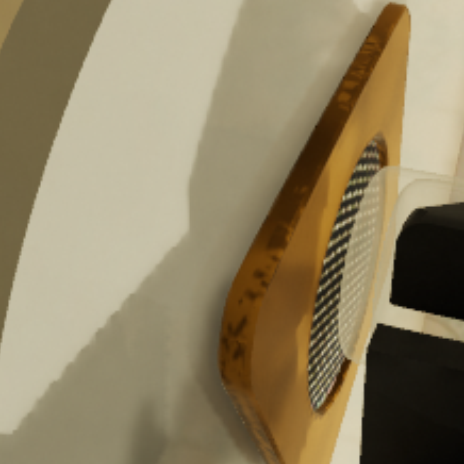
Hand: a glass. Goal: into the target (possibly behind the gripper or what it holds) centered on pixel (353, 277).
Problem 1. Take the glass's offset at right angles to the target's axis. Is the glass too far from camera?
No

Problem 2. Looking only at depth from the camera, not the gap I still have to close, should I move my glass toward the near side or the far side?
Toward the far side.

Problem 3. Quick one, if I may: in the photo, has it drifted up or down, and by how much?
Up, 5.6 mm
